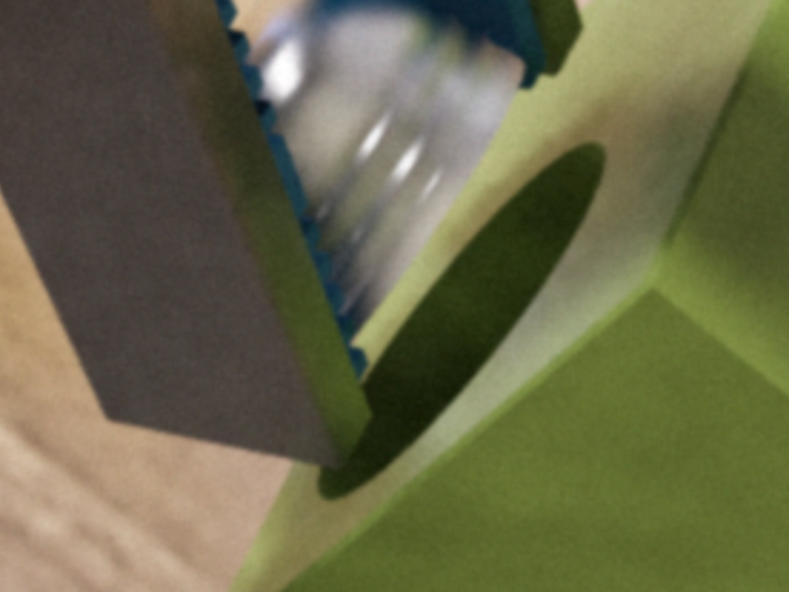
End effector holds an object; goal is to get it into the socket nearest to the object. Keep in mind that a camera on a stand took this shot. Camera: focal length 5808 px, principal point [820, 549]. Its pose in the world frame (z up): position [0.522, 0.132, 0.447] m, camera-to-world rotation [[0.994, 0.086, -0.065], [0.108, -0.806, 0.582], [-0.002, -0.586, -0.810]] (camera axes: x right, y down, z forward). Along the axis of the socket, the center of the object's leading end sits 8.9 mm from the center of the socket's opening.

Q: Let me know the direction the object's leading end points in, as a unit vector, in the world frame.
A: [0.83, -0.24, -0.50]
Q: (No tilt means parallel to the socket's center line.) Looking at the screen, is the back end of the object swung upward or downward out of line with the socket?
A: downward
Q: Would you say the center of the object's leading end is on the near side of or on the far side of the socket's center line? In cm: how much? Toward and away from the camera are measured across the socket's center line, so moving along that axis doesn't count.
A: near side, 0.18 cm
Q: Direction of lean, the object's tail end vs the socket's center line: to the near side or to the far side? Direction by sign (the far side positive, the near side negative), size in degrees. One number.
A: +4
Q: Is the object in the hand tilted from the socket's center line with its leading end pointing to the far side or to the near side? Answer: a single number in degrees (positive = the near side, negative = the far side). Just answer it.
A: +4
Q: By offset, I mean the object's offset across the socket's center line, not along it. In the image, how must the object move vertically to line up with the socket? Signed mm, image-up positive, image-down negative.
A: -3.5 mm
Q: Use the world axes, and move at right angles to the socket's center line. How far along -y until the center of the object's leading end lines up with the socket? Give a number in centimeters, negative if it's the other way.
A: +0.13
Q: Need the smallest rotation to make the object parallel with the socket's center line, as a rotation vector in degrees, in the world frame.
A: [1, 5, -1]
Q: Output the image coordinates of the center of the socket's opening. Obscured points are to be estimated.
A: [460, 320]
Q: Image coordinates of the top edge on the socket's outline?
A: [599, 142]
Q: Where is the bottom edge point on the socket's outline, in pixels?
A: [320, 497]
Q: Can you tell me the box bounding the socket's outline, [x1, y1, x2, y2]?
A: [317, 141, 604, 499]
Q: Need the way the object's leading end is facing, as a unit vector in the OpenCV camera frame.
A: [0.80, 0.56, 0.21]
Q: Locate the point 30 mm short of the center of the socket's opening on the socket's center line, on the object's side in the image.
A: [181, 100]
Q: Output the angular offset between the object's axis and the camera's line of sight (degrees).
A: 83 degrees
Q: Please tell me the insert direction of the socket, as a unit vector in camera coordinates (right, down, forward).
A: [0.76, 0.60, 0.27]
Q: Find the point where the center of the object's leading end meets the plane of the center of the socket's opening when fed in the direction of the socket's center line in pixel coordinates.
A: [489, 289]
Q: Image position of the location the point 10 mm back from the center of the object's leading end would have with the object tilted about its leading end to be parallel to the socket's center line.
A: [314, 152]
